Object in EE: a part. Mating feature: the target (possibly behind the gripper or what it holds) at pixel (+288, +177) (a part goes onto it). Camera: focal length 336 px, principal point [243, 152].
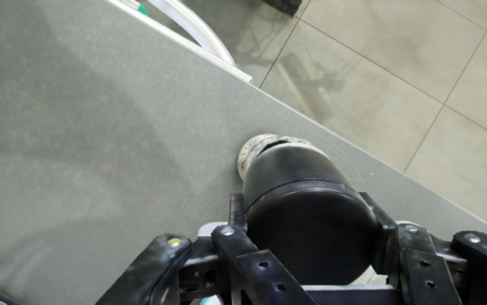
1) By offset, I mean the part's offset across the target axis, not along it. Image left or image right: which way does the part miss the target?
Image left

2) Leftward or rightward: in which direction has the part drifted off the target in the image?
Leftward

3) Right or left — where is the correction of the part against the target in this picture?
Right

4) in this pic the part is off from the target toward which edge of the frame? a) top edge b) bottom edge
b

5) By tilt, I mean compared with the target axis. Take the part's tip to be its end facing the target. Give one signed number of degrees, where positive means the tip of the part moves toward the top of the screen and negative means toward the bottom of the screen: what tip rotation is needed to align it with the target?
-26

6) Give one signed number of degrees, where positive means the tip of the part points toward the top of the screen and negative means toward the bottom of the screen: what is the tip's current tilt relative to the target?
26

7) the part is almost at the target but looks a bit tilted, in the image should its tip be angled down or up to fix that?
its tip should be angled down.
